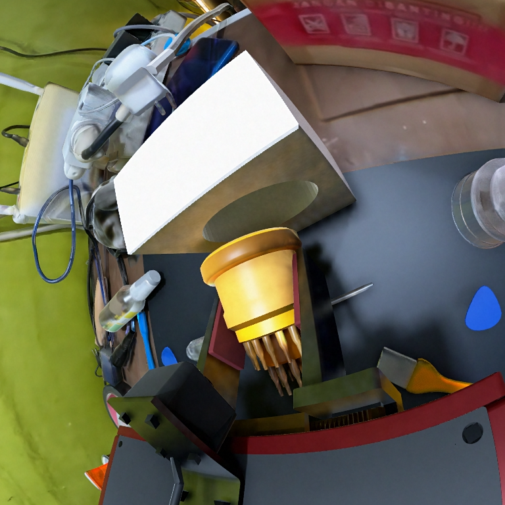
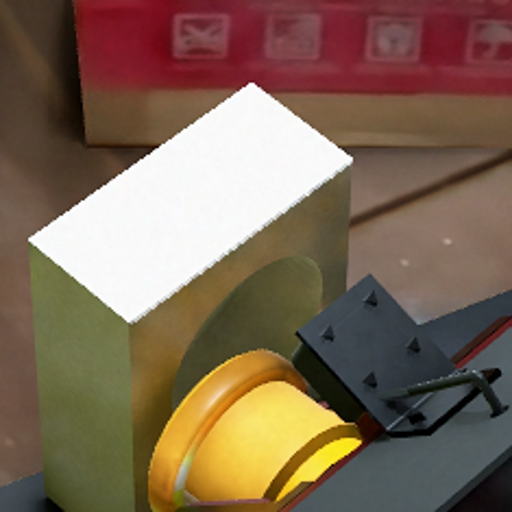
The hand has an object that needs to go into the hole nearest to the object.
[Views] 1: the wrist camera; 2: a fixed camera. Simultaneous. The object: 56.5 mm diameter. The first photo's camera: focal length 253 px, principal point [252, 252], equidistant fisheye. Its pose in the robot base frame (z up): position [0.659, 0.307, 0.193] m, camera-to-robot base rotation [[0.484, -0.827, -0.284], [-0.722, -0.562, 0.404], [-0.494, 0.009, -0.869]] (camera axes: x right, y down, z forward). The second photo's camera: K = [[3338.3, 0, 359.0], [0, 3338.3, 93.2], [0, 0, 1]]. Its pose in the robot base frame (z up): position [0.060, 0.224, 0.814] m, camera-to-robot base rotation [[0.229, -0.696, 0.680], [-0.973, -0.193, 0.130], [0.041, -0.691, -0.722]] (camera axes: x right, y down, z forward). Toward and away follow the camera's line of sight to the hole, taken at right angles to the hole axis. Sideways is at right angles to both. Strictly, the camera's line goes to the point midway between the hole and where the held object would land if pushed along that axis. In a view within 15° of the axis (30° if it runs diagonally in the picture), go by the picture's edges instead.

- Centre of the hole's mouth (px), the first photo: [261, 215]
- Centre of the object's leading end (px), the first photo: [248, 250]
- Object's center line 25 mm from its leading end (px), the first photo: [265, 293]
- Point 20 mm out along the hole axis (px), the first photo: [278, 253]
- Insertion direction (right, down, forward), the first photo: [-0.36, -0.91, 0.20]
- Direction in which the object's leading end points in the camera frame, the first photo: [-0.35, -0.90, 0.26]
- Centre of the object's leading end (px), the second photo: [215, 433]
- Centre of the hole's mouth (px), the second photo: [248, 343]
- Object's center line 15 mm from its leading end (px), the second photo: [253, 461]
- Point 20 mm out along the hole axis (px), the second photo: [298, 383]
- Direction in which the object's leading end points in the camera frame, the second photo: [-0.73, -0.47, 0.49]
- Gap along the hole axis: 8.9 mm
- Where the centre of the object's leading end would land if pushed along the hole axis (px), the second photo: [193, 415]
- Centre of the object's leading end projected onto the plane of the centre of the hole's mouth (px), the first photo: [242, 236]
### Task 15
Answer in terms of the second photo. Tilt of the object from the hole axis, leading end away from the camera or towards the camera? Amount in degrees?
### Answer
2 degrees away
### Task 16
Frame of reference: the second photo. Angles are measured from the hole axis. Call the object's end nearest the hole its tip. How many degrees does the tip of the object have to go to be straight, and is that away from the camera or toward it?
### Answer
2°, toward the camera
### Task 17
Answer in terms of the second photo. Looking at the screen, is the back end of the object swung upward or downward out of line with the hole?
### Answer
upward
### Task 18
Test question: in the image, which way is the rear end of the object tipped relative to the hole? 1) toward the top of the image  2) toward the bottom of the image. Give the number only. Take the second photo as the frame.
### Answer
1
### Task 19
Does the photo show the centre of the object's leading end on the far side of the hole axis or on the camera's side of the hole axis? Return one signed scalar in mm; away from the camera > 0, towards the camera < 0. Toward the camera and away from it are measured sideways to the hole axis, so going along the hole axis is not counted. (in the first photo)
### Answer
+21.7
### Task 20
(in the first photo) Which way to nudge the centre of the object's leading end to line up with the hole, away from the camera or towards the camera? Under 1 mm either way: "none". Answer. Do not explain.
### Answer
Towards
